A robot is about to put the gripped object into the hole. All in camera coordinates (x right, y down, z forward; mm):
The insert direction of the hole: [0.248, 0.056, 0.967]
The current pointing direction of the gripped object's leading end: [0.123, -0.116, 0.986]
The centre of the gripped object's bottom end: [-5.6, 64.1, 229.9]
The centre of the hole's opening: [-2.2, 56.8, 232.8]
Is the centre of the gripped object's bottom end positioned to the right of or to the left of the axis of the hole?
left

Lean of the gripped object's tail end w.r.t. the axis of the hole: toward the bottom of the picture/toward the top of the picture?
down

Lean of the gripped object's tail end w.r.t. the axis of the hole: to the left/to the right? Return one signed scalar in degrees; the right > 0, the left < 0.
7

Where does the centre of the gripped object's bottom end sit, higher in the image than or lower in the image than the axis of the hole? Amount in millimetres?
lower, 7 mm
